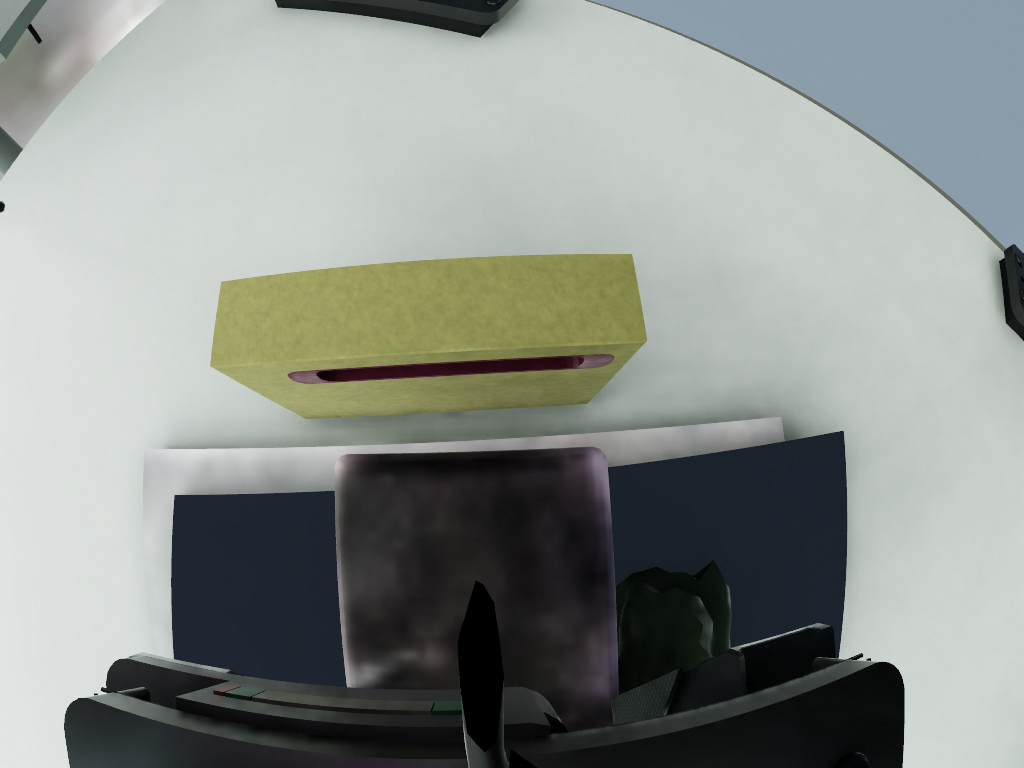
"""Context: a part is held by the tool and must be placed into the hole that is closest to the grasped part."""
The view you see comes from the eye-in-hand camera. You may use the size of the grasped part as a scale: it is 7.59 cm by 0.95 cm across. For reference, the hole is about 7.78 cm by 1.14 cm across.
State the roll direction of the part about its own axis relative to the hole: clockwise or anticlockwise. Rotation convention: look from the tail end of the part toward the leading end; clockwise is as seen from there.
clockwise
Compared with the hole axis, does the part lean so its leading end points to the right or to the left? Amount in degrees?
right, 1.1 deg
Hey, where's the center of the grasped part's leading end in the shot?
(469, 451)
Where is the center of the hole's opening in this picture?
(448, 369)
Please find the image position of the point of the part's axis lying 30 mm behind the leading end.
(474, 560)
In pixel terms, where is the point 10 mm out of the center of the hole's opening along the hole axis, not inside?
(449, 403)
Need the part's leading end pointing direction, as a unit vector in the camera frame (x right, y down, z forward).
[-0.05, -0.97, 0.25]
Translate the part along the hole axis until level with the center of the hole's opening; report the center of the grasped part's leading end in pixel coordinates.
(465, 368)
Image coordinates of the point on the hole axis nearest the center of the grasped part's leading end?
(452, 452)
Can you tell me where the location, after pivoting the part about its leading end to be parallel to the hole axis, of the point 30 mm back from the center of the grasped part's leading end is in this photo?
(476, 560)
